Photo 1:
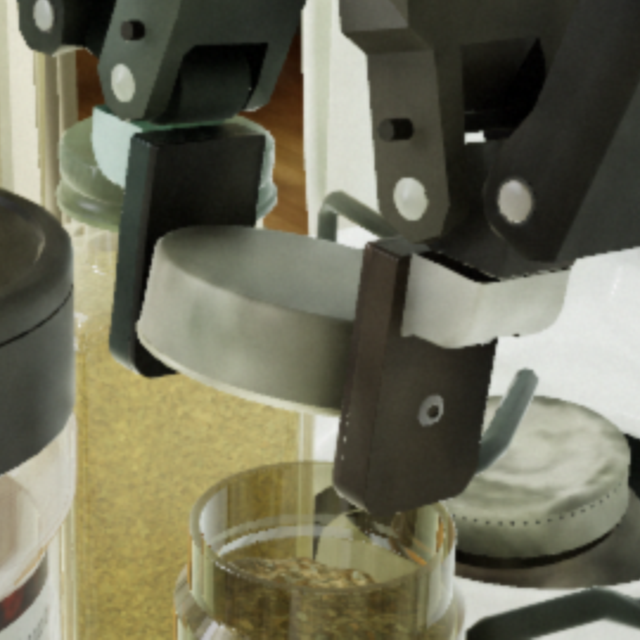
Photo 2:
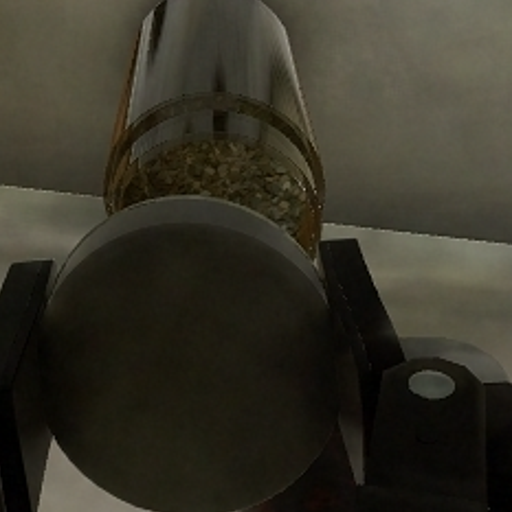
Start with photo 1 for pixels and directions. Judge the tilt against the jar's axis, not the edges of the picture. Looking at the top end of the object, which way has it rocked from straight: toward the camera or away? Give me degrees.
Away from the camera, 8°
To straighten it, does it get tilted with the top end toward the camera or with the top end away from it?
Top toward
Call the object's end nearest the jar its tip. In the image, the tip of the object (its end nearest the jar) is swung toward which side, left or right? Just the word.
left
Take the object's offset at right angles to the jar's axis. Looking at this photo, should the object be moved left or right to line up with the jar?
It should be moved right.
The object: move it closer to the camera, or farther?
Closer
